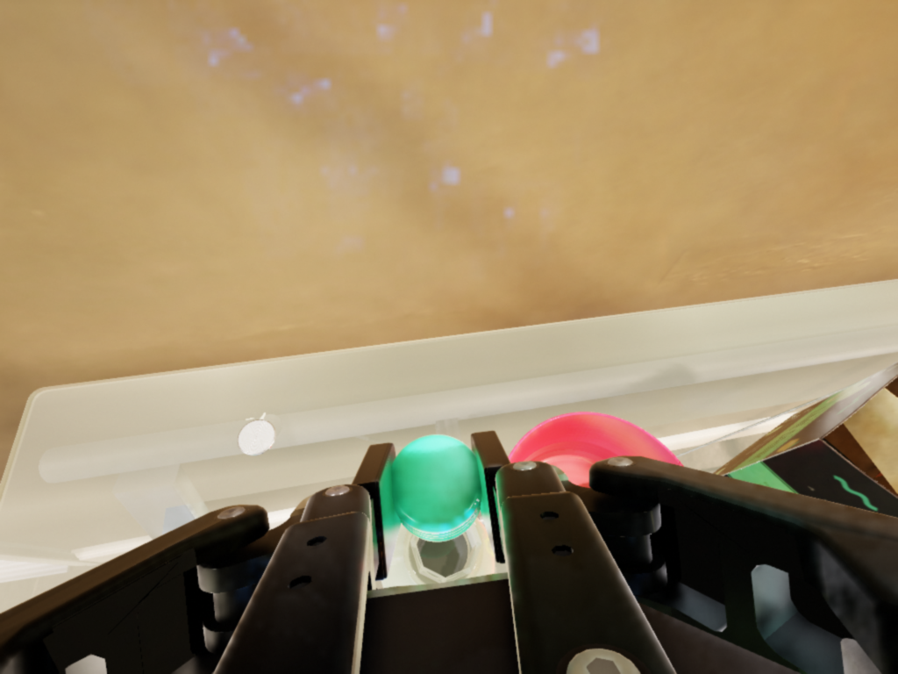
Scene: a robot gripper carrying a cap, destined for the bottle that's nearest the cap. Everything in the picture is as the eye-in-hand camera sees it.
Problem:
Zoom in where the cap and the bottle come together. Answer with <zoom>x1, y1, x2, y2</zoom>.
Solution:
<zoom>330, 290, 630, 590</zoom>
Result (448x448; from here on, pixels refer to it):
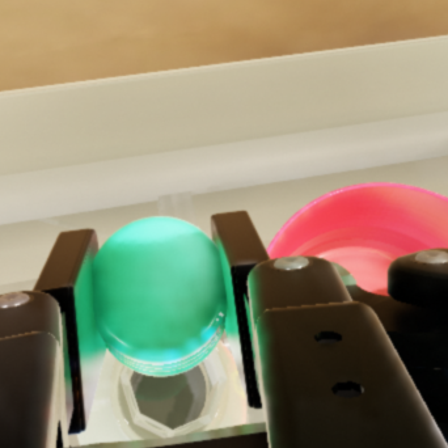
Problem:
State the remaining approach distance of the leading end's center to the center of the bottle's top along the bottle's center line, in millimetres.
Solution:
Can't tell exactly when looking along the axis: about 0 to 14 mm. A side view would settle it.
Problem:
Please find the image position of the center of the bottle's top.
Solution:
(174, 377)
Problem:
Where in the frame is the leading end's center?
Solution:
(162, 306)
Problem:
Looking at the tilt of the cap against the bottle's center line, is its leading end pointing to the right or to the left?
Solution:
Right
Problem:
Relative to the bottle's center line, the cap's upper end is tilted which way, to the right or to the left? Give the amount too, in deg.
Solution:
Left, 5.1°
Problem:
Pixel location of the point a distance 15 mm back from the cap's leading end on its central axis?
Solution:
(158, 285)
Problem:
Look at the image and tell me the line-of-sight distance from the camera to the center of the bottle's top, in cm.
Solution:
13.9 cm
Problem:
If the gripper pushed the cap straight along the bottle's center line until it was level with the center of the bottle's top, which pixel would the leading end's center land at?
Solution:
(161, 309)
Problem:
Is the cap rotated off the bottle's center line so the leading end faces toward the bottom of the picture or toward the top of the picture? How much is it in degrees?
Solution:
Down, 2.9°
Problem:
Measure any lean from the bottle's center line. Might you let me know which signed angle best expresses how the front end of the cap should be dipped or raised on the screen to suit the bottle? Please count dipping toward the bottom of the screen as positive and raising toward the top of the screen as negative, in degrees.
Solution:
-2.9°
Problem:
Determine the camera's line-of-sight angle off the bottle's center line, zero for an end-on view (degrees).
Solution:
6.5°
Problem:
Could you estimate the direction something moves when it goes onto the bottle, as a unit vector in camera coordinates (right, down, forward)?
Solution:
[-0.06, 0.51, 0.86]
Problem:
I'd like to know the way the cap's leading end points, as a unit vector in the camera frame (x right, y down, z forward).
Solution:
[0.03, 0.56, 0.83]
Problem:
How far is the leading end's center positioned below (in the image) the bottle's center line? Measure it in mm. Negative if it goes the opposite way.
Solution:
-12.5
